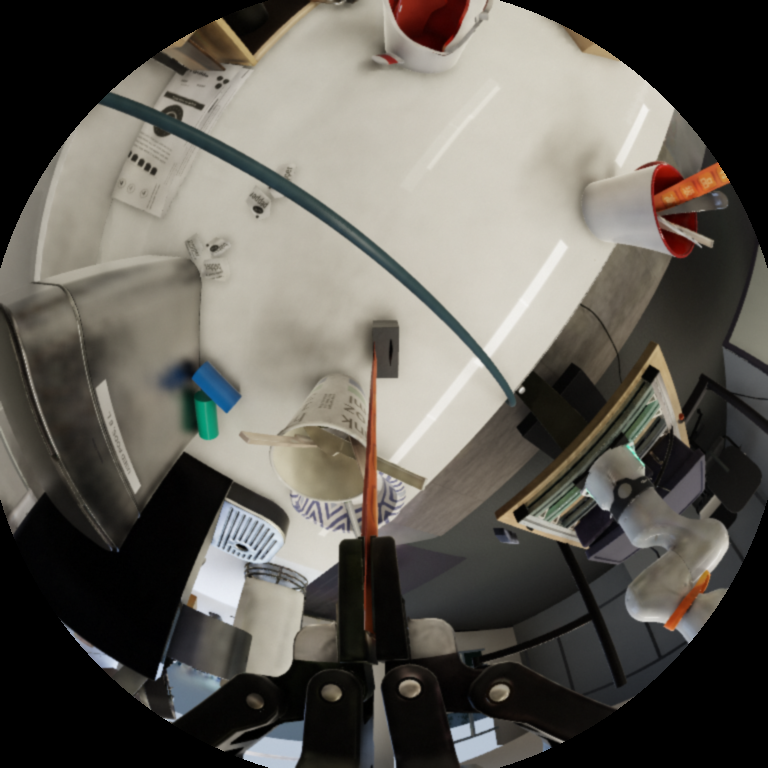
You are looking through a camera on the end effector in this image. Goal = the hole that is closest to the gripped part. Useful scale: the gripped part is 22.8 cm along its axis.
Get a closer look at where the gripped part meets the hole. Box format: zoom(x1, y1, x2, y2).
zoom(310, 300, 420, 410)
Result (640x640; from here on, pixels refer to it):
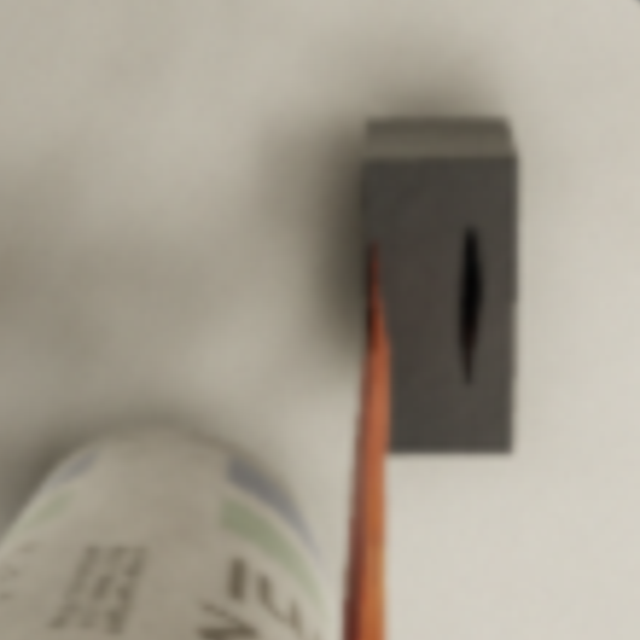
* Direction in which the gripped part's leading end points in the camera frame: [-0.02, -0.42, 0.91]
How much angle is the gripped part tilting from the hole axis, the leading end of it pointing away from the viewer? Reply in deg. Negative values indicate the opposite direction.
2
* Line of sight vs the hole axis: 20°
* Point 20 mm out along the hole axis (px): (477, 353)
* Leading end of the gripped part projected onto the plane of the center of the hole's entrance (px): (376, 314)
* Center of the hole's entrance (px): (471, 307)
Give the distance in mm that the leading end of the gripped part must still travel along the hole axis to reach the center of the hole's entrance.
Unclear from this far: roughly 0 to 16 mm. A closer look would help.
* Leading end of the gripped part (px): (376, 318)
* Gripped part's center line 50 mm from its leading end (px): (372, 440)
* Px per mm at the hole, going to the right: 6.2
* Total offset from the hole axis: 15.3 mm
